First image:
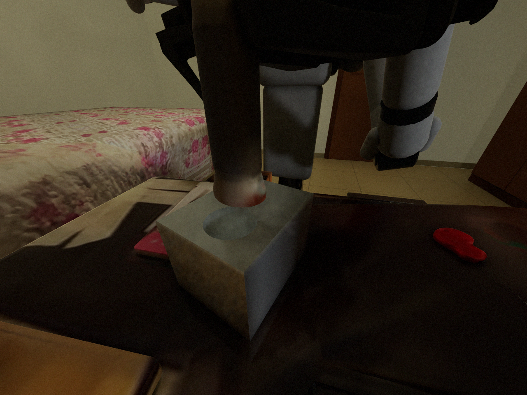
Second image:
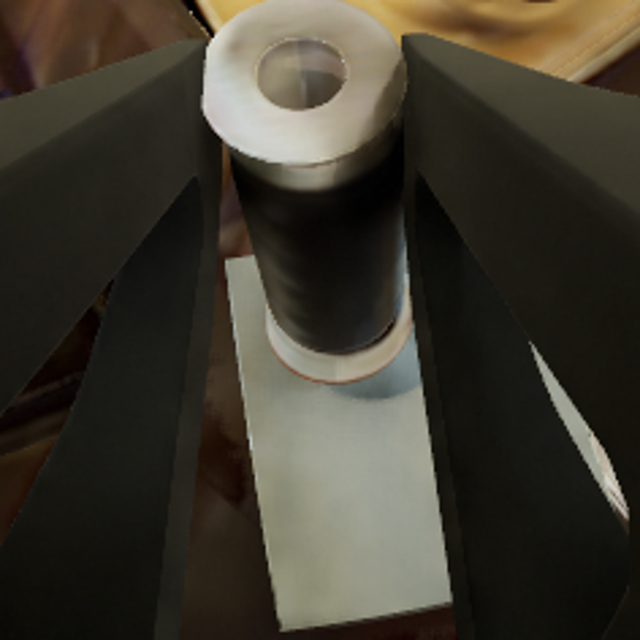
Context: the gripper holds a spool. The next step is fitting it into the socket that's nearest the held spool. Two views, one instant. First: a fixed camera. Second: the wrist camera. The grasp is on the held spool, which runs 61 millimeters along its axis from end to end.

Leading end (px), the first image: (241, 194)
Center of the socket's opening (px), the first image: (230, 221)
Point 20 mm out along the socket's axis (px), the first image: (225, 179)
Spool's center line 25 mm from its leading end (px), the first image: (236, 128)
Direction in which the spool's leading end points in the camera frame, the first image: [0.00, 0.86, 0.50]
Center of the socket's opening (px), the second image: (373, 332)
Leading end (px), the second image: (338, 322)
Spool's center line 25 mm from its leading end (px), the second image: (325, 252)
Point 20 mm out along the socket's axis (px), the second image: (369, 285)
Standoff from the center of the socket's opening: 13.9 mm
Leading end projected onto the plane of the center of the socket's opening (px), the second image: (343, 352)
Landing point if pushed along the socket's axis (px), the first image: (243, 222)

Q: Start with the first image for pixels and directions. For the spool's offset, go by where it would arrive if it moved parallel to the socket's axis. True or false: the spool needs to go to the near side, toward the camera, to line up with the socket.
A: False

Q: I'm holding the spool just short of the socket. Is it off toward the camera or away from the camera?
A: It's off toward the camera.

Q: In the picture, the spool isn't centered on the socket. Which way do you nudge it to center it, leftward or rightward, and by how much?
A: Leftward, 5.4 mm
